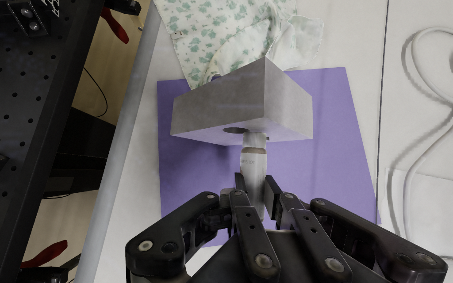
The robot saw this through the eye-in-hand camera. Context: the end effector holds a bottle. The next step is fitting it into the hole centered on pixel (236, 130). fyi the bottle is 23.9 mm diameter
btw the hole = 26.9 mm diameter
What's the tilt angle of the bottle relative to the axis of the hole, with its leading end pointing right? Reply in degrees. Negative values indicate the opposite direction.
0.6

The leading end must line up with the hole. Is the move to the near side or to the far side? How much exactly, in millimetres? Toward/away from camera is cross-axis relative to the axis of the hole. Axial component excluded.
Unclear from this view: probably between 1 mm to the near side and 17 mm to the far side. A closer look or another angle would help.

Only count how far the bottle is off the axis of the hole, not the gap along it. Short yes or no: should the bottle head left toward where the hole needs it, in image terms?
Yes

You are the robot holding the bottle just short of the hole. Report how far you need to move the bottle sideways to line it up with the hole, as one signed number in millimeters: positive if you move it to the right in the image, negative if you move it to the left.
-17 mm

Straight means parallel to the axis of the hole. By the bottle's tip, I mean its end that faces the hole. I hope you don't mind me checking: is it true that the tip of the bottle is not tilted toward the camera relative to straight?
No
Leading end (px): (254, 132)
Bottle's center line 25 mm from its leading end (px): (253, 160)
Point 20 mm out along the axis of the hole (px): (235, 151)
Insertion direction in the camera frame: [0.06, -0.99, 0.16]
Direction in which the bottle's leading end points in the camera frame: [0.06, -1.00, 0.05]
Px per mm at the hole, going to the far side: 0.2
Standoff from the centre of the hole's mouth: 3 mm
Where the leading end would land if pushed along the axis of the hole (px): (254, 130)
